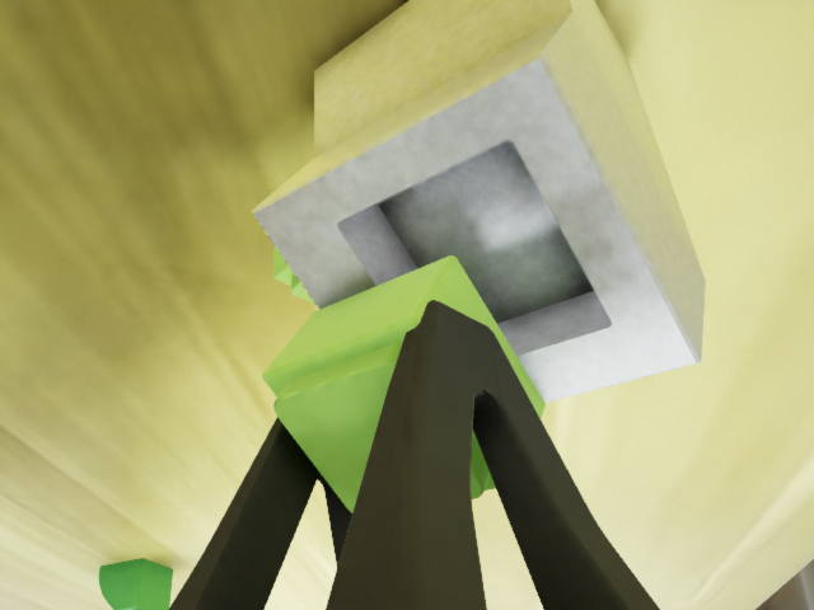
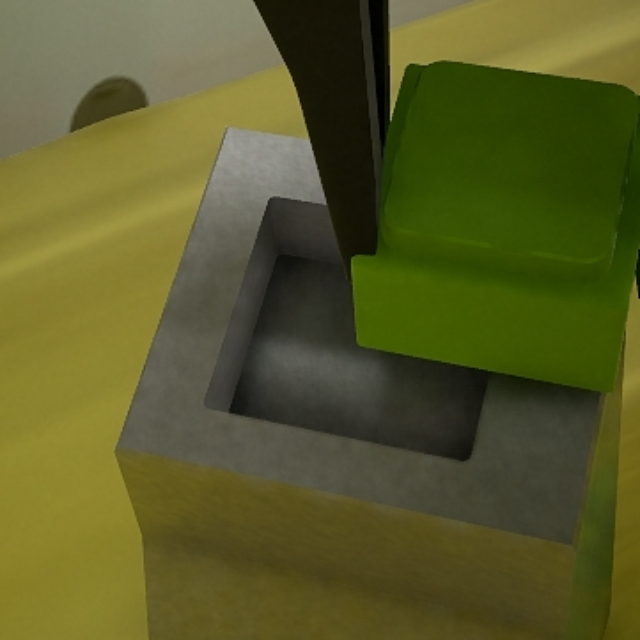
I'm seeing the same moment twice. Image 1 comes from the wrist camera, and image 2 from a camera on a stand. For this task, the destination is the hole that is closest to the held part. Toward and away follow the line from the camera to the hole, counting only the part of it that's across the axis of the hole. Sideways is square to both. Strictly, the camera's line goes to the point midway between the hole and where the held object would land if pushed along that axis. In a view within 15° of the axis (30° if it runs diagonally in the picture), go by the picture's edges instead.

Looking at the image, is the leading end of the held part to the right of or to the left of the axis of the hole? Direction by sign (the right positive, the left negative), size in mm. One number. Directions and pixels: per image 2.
+17.9

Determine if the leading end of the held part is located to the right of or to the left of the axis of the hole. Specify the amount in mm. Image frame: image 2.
17.9 mm right

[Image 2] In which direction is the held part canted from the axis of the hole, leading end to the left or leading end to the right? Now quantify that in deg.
0°

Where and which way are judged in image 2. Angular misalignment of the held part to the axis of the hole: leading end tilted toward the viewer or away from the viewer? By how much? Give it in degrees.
0°

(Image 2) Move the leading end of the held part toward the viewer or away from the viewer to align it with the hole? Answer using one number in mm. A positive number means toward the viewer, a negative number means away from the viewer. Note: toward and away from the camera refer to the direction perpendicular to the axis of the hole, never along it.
+7.9

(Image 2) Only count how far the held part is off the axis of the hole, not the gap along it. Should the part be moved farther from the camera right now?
No
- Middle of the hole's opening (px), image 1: (469, 273)
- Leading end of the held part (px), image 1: (425, 357)
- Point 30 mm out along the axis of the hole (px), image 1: (406, 385)
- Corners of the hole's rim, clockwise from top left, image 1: (335, 223), (510, 137), (613, 326), (438, 380)
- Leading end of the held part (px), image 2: (505, 265)
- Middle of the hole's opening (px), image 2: (363, 320)
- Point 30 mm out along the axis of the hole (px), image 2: (353, 185)
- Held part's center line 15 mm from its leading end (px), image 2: (508, 198)
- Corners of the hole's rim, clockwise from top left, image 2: (269, 195), (520, 236), (469, 462), (201, 407)
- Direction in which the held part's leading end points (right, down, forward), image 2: [0.17, 0.57, 0.80]
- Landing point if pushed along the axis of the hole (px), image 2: (504, 269)
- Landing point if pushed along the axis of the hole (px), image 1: (427, 355)
